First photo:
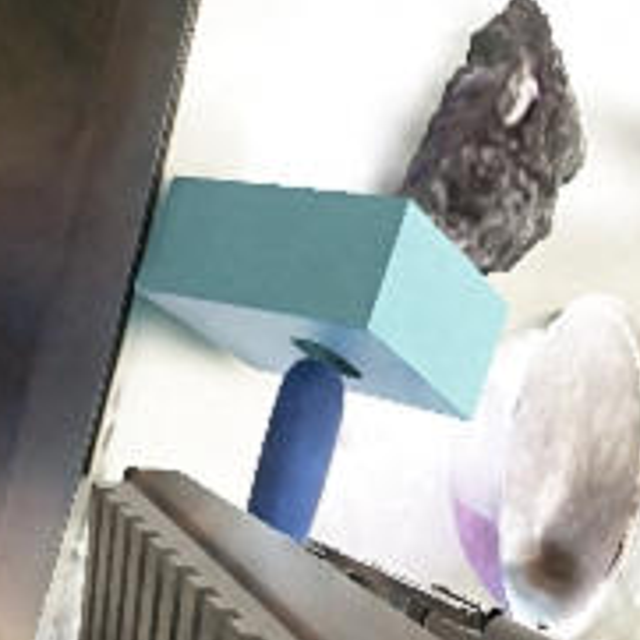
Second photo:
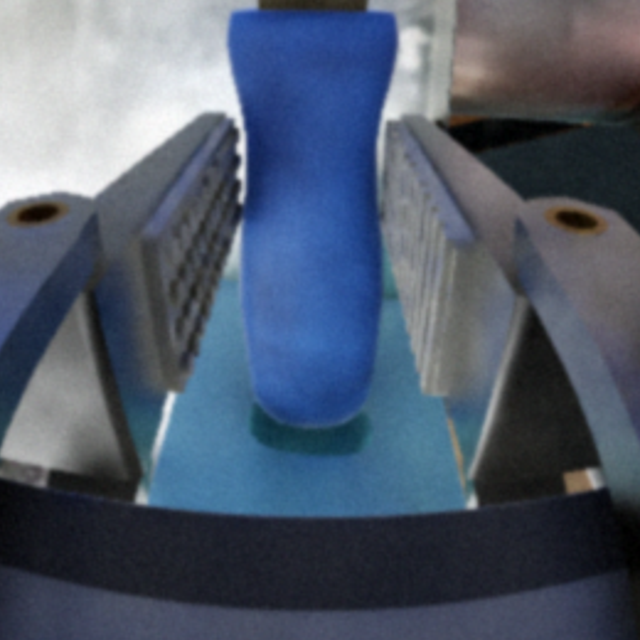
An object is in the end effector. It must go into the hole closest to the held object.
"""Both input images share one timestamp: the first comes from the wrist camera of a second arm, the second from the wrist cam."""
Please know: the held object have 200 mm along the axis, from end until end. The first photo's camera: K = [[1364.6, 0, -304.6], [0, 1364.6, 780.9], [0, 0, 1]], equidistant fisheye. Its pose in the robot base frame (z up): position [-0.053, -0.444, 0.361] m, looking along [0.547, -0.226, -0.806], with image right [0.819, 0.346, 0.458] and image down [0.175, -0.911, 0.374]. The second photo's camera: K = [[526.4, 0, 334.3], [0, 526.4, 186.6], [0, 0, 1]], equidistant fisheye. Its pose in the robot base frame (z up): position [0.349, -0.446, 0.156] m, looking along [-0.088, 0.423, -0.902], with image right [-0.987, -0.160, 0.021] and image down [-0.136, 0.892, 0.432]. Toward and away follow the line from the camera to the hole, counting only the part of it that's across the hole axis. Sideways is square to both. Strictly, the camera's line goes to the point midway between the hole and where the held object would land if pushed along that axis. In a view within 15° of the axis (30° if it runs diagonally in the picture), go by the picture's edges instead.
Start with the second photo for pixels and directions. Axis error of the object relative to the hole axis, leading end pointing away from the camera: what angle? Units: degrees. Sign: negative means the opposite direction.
2

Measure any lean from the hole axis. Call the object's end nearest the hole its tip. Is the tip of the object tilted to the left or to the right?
The tip is tilted to the right.
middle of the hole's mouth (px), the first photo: [327, 358]
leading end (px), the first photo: [321, 361]
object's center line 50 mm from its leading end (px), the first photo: [286, 495]
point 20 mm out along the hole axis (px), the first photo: [309, 409]
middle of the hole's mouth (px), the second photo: [310, 425]
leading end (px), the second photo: [312, 416]
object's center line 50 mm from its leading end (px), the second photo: [310, 270]
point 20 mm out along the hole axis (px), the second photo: [321, 377]
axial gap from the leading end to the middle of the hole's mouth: 1.6 mm
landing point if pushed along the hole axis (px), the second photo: [311, 420]
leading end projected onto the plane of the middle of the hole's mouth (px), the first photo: [323, 357]

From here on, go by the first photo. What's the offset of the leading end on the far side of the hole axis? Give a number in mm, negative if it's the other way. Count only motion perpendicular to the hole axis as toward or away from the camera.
1.1

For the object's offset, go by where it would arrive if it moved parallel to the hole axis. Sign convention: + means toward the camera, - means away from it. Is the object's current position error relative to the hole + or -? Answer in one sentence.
The error is -.
